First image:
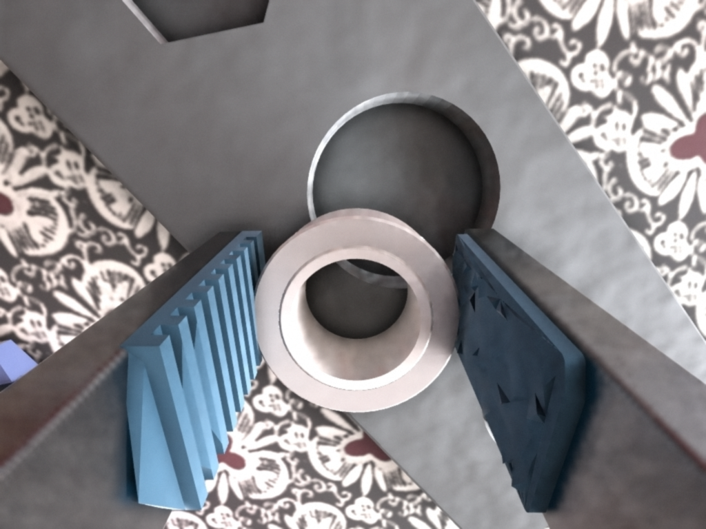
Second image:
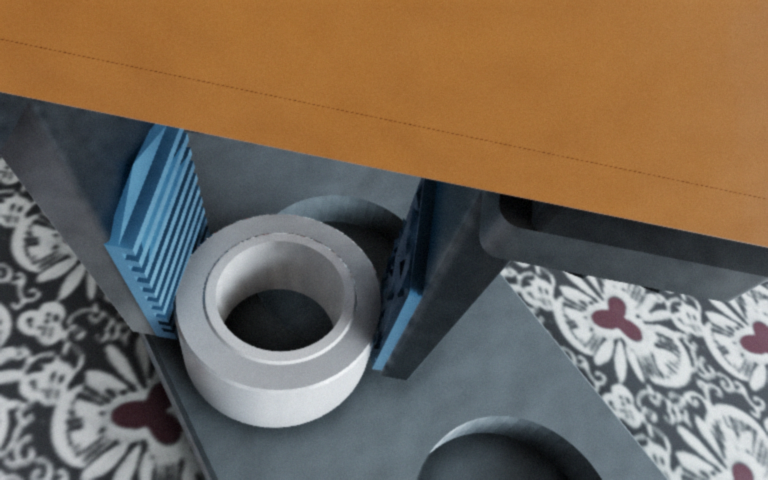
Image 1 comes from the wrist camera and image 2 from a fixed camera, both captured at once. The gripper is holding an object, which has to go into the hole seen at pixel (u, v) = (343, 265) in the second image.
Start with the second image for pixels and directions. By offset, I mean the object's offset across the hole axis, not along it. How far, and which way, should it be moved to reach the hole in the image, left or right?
11.4 mm right
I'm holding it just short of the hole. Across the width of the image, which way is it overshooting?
To the left.
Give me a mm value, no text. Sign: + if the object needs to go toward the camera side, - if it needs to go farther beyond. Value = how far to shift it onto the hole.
-22.0
